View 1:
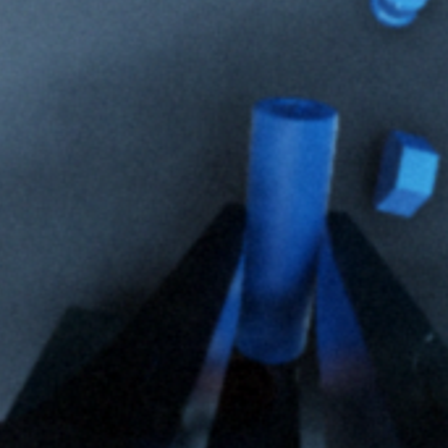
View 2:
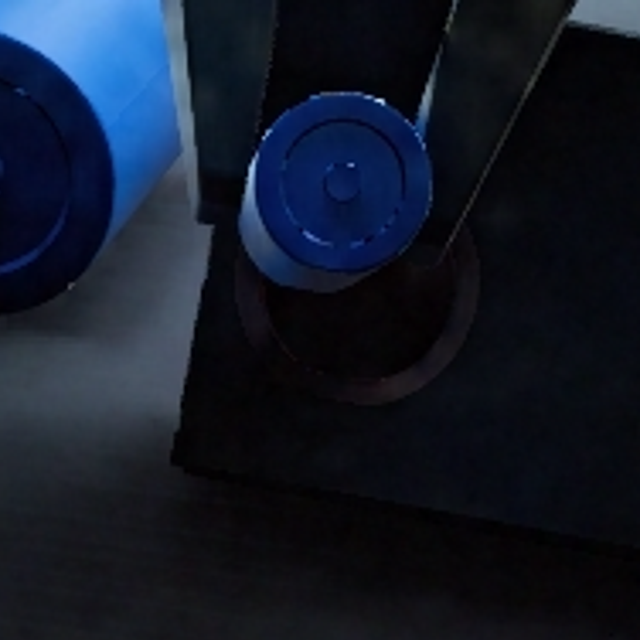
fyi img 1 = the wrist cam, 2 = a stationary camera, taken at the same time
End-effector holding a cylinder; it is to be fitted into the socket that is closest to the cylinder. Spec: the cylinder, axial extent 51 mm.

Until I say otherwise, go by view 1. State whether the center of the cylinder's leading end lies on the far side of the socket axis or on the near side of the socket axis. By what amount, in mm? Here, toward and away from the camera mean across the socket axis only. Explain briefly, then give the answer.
Leading end at [268, 344], socket at [236, 385]
Gap along the axis ≈ 17.2 mm
Pushed straight in, it lands at [255, 403]
Its miss has a component of 13.9 px to the near side
Scale that way ≈ 2.92 px/mm
Offset = 13.9 / 2.92 = 4.8 mm
Final answer: near side, 4.8 mm
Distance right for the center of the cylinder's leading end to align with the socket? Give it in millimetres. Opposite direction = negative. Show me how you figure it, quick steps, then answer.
Leading end at [268, 344], socket at [236, 385]
Gap along the axis ≈ 17.2 mm
Pushed straight in, it lands at [255, 403]
Its miss has a component of 22.0 px right
Scale that way ≈ 4.39 px/mm
Offset = 22.0 / 4.39 = 5.0 mm
Final answer: -5.0
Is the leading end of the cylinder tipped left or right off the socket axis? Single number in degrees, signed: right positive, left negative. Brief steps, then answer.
Leading end at [268, 344]
50 mm back along its center line: [295, 108]
If it were straight, that would be at [315, 108]
The difference has a component of 19.9 px left
At about 5.88 px/mm, that's 19.9 / 5.88 = 3.4 mm
Its tail end leans asin(3.4 / 50) = 4° that way, so its leading end points right
Final answer: 4
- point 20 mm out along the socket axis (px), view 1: [250, 316]
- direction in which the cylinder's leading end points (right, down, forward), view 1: [-0.02, 0.93, 0.37]
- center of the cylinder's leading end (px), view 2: [315, 213]
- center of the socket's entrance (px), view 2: [357, 281]
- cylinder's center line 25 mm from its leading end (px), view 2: [328, 200]
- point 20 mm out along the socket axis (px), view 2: [352, 277]
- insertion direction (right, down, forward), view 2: [0.03, -0.03, 1.00]
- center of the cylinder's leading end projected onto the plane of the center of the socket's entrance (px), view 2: [321, 220]
